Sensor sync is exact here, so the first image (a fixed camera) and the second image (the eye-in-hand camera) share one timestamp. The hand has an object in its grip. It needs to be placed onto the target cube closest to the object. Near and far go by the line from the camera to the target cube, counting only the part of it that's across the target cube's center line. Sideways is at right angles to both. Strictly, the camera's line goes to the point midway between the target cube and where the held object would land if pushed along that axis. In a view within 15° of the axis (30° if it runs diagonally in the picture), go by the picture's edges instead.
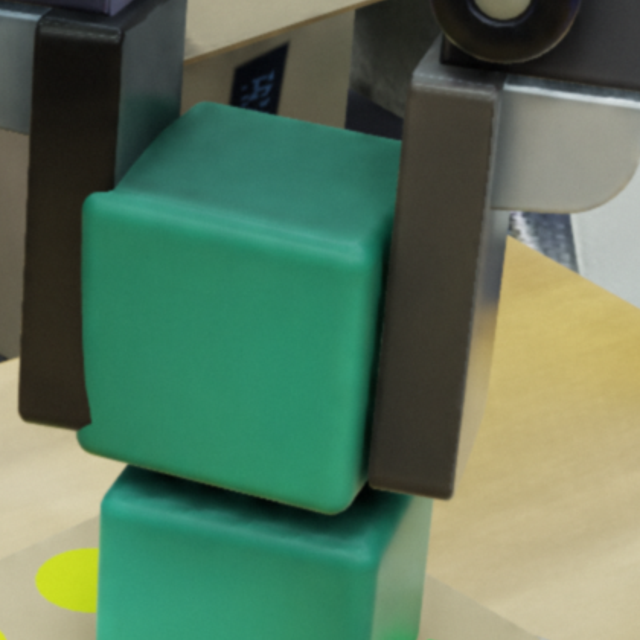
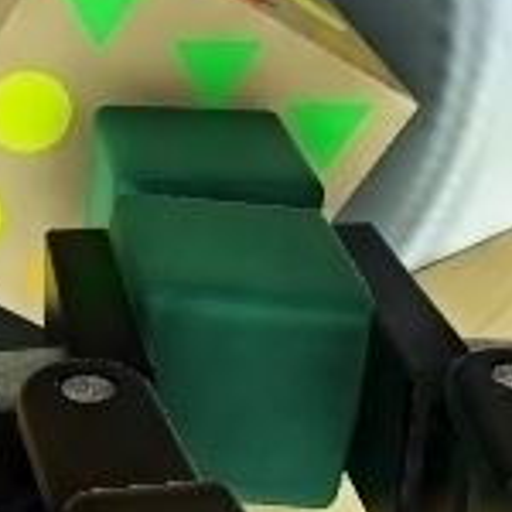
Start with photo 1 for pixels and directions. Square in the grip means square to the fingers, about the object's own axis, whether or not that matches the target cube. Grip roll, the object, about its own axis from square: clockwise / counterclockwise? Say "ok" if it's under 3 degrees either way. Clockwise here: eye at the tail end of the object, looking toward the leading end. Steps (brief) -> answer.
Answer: Across its leading end, its midline runs from (129, 394) to (390, 458)
Square in the fingers, that would run from (123, 402) to (395, 449)
So it's rolled about 7° clockwise
=> clockwise
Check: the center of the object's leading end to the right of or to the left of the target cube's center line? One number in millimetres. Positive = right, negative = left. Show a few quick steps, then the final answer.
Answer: Leading end at (258, 425), target cube at (277, 455)
Gap along the axis ≈ 2.9 mm
Pushed straight on, it lands at (256, 453)
Its miss has a component of 20.9 px left
Scale that way ≈ 10.94 px/mm
Offset = 20.9 / 10.94 = 1.9 mm
=> -1.9
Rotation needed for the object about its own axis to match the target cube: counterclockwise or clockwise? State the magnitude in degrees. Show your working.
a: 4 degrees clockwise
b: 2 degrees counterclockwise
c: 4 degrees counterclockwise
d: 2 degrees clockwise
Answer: Across its leading end, its midline runs from (129, 394) to (390, 458)
Matched to the target cube, that would run from (126, 398) to (393, 453)
So it's rolled about 4° clockwise
=> c
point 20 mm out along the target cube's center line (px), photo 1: (291, 259)
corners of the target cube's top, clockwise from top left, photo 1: (192, 367), (443, 418), (373, 555), (96, 494)
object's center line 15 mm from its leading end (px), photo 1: (268, 277)
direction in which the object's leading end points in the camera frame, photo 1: [-0.09, 0.90, 0.43]
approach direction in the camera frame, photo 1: [-0.09, 0.90, 0.44]
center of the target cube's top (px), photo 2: (211, 277)
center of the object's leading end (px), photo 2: (200, 291)
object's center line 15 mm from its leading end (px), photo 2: (225, 356)
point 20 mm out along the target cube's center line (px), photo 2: (246, 364)
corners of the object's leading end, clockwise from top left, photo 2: (113, 185), (326, 205), (282, 389), (80, 372)
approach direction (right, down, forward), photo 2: [-0.04, -0.41, 0.91]
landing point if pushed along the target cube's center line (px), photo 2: (196, 279)
